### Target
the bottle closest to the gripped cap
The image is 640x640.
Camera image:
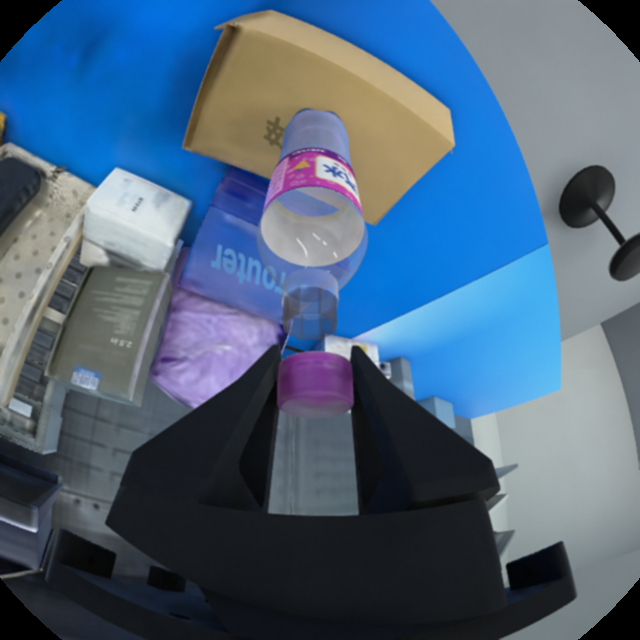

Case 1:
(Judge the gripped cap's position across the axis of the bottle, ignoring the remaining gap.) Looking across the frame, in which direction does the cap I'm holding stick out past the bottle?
To the right.

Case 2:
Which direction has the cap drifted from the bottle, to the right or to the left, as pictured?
It has drifted to the right.

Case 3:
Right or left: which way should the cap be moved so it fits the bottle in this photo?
left

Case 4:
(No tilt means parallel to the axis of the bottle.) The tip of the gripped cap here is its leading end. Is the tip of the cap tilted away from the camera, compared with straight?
Yes

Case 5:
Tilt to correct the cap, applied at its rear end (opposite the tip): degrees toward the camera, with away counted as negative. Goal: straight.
-4°

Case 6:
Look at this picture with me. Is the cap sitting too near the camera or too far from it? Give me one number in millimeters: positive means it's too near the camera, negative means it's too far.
-1.6 mm
